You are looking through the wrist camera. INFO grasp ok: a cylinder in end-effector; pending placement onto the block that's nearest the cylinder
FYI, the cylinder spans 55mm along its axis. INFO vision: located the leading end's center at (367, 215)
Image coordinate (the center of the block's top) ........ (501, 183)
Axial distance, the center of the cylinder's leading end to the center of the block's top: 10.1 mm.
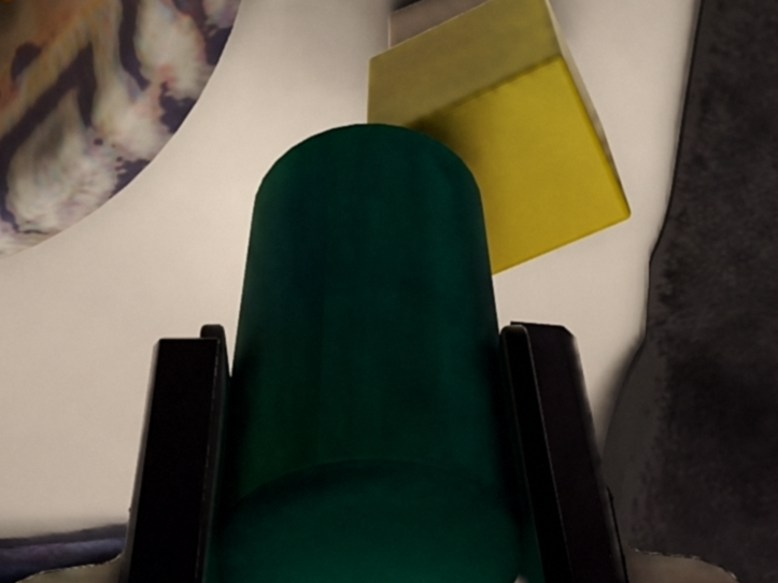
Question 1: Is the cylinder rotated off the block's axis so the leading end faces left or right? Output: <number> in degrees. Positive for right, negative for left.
1.1
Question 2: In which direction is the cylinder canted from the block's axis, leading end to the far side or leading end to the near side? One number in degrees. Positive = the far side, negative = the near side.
-6.3
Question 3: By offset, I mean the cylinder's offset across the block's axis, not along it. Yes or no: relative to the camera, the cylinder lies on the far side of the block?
No
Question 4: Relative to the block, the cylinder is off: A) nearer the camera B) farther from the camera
A
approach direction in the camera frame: [-0.02, -0.56, 0.83]
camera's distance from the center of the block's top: 16.2 cm
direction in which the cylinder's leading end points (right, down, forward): [-0.01, -0.64, 0.76]
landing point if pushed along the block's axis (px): (366, 177)
